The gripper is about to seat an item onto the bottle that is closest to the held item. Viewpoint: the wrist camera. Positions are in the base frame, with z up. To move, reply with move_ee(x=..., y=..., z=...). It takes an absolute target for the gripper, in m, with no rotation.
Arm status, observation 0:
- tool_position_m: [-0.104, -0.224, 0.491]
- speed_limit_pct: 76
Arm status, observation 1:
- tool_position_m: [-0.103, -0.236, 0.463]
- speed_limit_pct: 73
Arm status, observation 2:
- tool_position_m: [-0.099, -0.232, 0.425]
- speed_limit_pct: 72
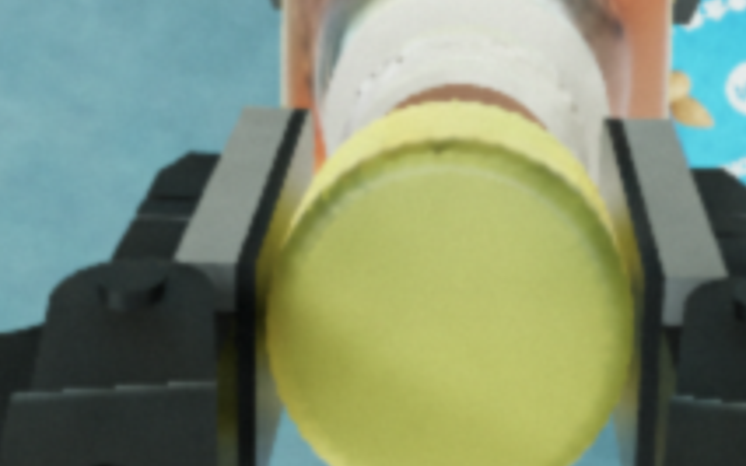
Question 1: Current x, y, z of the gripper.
[-0.099, -0.232, 0.425]
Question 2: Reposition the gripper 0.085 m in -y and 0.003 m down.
move_ee(x=-0.099, y=-0.317, z=0.422)
